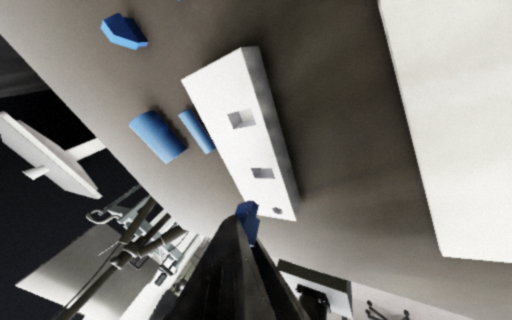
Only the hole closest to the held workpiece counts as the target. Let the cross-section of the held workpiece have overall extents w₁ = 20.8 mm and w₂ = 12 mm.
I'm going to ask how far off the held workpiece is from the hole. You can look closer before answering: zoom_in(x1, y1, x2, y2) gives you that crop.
zoom_in(200, 140, 300, 240)
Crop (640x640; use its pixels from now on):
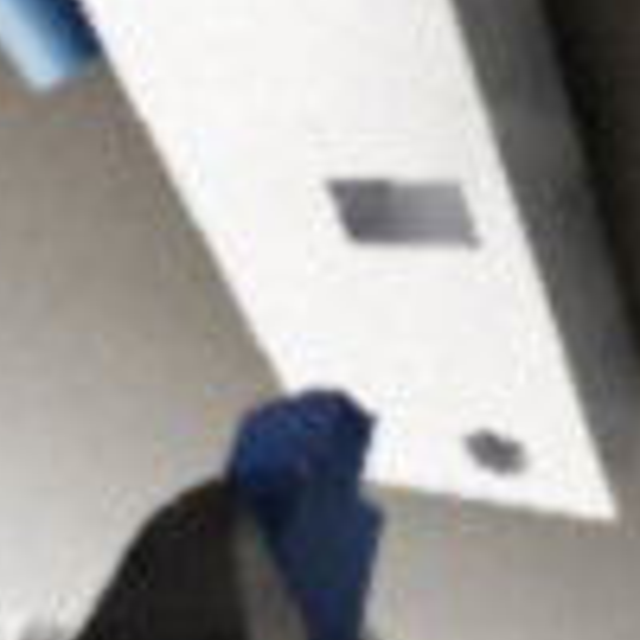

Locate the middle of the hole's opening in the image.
x=401, y=213

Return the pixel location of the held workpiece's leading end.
x=303, y=417

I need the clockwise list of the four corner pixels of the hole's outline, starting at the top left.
x=322, y=179, x=458, y=176, x=483, y=249, x=351, y=246

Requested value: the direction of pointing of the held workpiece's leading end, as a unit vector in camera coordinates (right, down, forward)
[0.22, -0.65, 0.73]

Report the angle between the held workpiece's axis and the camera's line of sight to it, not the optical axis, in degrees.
60 degrees

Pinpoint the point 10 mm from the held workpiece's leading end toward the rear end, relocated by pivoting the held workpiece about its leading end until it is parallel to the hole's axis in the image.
x=262, y=490

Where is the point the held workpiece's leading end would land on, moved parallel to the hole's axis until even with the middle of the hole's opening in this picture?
x=414, y=219

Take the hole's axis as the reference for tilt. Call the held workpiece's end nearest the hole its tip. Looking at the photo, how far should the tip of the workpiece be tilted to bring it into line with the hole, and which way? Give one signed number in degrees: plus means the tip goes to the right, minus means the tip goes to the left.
11°

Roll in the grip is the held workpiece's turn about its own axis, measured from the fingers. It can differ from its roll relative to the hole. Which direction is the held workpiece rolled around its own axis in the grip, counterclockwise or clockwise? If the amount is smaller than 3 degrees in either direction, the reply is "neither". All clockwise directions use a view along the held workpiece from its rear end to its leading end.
Counterclockwise

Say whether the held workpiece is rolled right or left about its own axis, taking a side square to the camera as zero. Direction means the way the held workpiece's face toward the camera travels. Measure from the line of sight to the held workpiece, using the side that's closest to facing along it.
Right

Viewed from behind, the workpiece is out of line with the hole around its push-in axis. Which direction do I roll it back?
Clockwise

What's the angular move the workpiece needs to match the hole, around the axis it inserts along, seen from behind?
21 degrees clockwise
